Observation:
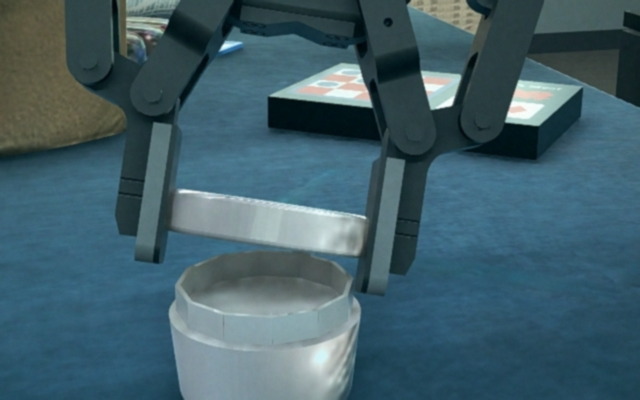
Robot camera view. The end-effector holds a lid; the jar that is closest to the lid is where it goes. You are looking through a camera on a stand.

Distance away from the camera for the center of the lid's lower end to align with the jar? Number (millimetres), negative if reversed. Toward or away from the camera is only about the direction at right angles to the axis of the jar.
0
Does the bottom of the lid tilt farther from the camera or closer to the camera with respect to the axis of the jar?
Closer
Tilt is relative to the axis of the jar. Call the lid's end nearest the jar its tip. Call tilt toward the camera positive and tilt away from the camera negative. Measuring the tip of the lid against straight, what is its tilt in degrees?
+19°
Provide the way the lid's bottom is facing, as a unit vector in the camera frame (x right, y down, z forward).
[-0.14, 0.99, -0.02]
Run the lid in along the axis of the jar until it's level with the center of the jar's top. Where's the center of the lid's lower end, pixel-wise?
x=264, y=281
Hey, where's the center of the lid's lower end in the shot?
x=264, y=243
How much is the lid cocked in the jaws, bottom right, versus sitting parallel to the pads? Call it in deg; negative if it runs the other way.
0
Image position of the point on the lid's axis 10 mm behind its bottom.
x=269, y=208
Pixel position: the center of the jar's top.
x=265, y=281
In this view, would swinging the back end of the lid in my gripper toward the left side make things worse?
No
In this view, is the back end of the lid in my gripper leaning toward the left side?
No
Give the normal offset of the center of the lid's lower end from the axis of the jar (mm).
0 mm
